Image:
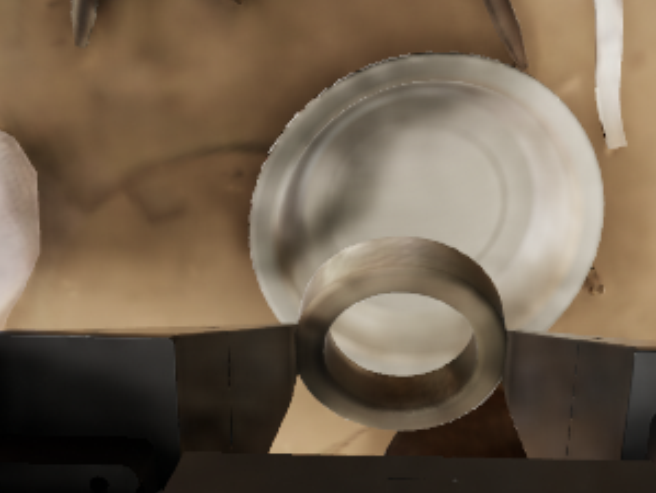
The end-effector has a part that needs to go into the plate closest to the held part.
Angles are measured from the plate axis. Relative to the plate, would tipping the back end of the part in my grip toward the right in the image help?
Yes
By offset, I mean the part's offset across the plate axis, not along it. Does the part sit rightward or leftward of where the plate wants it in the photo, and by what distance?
Leftward, 16 mm
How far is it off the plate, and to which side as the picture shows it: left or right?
16 mm to the left
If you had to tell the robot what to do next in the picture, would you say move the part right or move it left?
I'd say move it right.
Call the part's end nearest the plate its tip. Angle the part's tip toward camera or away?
away
